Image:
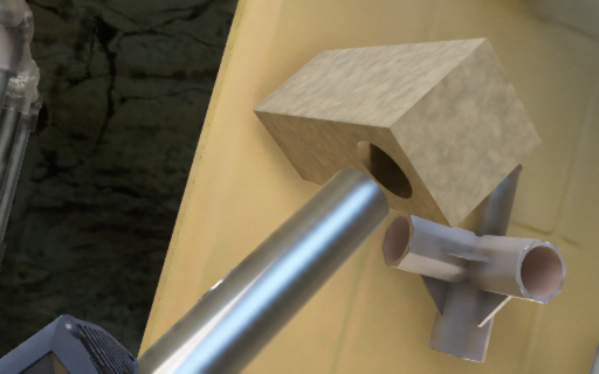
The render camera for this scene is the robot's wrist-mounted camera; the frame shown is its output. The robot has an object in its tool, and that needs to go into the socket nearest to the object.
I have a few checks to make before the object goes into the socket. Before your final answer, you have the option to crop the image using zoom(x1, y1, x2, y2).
zoom(190, 70, 480, 360)
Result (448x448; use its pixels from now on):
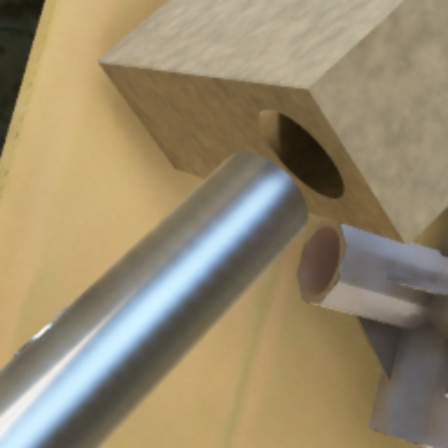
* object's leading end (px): [264, 194]
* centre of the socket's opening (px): [300, 154]
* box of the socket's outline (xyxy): [259, 109, 344, 198]
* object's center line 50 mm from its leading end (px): [105, 354]
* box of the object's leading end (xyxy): [222, 151, 308, 236]
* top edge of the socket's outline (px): [260, 112]
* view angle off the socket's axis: 70 deg
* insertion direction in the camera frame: [0.72, -0.65, 0.23]
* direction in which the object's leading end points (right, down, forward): [0.63, -0.57, 0.53]
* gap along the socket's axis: 12.7 mm
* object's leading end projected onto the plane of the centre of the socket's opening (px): [307, 155]
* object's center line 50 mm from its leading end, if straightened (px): [84, 362]

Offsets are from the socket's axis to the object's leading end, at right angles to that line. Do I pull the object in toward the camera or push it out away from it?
Push it out away from the camera, 2.7 mm.

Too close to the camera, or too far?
Too close.

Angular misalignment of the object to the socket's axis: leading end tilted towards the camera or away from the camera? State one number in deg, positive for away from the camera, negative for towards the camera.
19

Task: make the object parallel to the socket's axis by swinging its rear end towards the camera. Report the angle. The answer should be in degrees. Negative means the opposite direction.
-19

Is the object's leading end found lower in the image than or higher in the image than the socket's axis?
lower

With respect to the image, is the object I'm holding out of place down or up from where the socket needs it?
down
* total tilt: 19 deg
